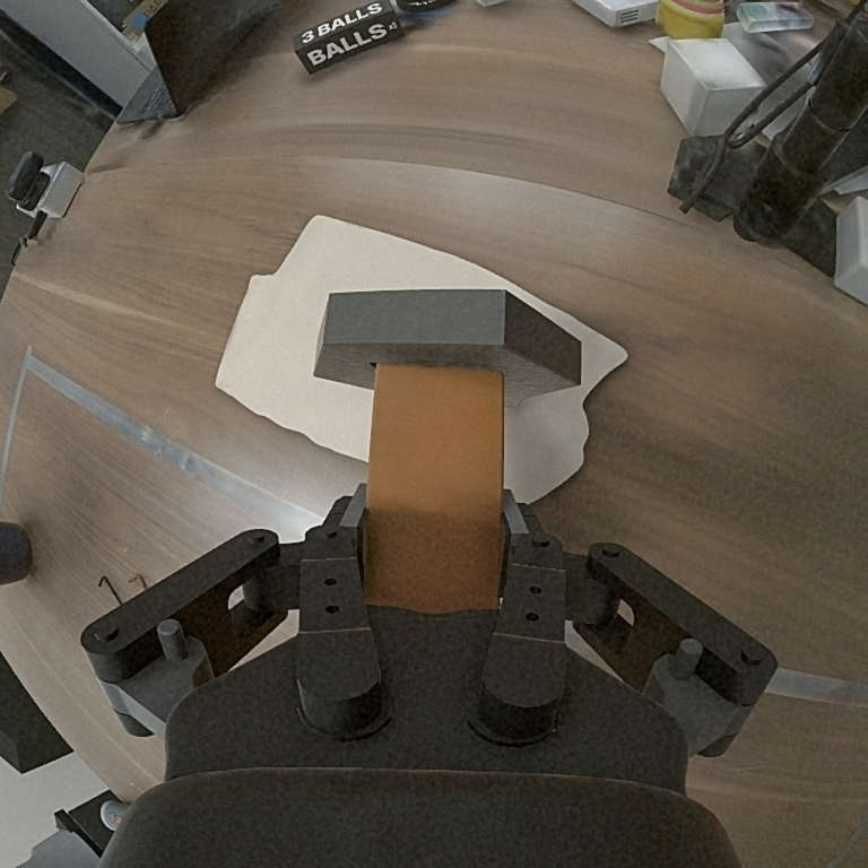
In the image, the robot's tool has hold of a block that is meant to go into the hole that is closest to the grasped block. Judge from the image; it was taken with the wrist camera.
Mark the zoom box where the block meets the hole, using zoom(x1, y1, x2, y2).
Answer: zoom(170, 330, 630, 790)
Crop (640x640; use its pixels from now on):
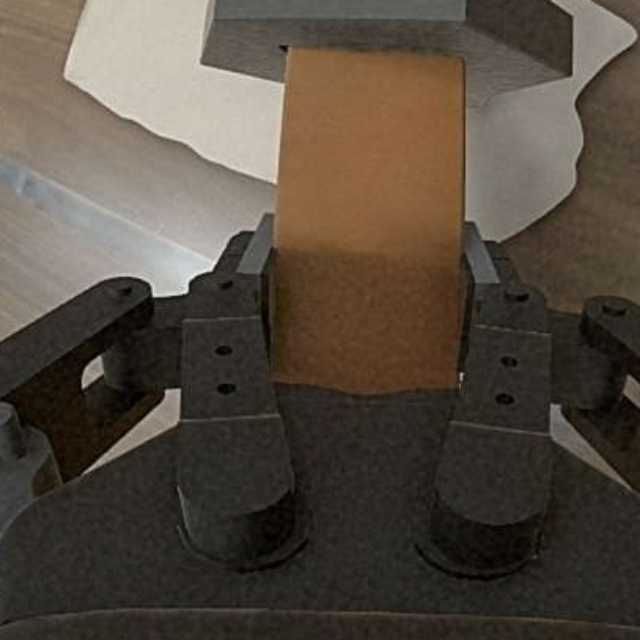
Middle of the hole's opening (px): (375, 68)
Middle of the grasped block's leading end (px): (374, 85)
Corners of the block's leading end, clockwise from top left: (287, 41), (466, 54), (439, 117), (307, 108)
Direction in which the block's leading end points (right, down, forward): [0.07, -0.97, 0.24]
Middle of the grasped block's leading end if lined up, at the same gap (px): (373, 94)
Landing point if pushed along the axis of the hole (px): (376, 56)
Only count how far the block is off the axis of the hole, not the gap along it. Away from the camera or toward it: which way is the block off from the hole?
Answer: toward
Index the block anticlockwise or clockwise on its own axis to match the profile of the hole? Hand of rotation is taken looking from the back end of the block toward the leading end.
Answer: Anticlockwise
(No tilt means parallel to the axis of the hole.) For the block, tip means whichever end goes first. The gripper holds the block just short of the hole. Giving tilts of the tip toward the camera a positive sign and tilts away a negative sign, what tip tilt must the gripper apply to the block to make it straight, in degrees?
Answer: +9°
